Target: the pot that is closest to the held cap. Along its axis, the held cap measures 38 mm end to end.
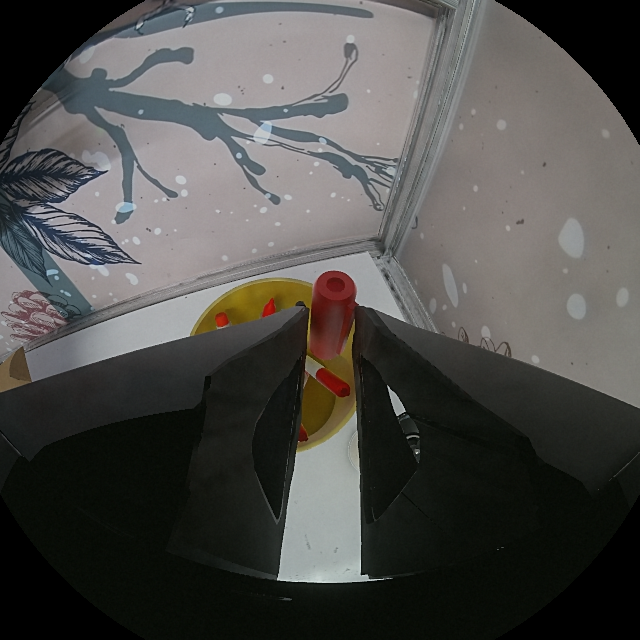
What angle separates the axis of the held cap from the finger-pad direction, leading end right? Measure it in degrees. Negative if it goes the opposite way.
-2.6
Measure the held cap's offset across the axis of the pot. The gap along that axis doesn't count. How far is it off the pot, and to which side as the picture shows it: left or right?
26.0 mm to the right
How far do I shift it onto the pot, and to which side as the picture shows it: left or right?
26.0 mm to the left
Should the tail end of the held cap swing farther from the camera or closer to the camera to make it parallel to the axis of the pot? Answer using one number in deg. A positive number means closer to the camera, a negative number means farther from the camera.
2.7
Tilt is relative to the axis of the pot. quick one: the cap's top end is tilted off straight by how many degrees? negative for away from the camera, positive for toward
-2.7°
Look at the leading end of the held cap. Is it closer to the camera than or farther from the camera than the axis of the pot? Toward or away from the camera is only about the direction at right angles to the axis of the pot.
Closer
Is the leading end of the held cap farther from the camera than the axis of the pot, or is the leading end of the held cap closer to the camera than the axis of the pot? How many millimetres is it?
Closer, 16.8 mm
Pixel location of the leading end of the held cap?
(325, 344)
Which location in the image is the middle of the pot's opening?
(272, 355)
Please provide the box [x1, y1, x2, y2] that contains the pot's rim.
[186, 280, 364, 451]
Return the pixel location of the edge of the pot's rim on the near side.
(281, 451)
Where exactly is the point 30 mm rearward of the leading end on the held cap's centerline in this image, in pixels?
(332, 301)
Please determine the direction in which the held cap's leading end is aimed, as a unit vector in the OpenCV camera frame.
[-0.05, 0.51, 0.86]
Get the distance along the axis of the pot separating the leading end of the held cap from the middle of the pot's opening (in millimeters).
52.0 mm
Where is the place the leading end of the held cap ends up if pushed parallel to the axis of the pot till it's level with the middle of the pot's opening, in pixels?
(318, 377)
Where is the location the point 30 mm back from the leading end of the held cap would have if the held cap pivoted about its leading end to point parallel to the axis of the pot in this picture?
(333, 305)
